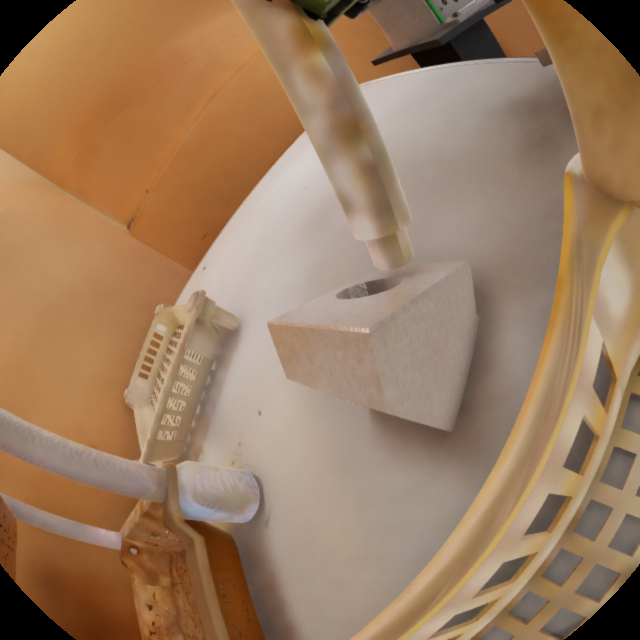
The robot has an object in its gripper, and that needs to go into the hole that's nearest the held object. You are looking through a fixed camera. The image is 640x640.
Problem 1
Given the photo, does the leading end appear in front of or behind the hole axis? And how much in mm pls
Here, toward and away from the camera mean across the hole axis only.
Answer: 12 mm behind
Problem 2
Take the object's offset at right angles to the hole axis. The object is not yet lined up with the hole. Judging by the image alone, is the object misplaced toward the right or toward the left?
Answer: Toward the right
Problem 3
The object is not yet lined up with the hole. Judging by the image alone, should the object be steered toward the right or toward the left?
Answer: Toward the left
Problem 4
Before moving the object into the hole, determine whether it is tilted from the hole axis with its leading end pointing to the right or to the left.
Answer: Right
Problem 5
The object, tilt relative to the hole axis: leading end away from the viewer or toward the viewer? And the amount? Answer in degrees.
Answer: 17° away
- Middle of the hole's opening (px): [368, 287]
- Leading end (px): [394, 259]
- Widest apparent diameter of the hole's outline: 68 px
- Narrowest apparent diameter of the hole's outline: 14 px
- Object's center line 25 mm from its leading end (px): [367, 188]
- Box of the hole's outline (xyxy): [335, 277, 401, 299]
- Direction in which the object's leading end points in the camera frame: [0.41, 0.77, 0.50]
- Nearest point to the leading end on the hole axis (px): [364, 272]
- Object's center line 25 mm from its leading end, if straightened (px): [374, 185]
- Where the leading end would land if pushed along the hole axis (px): [397, 273]
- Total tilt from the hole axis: 18°
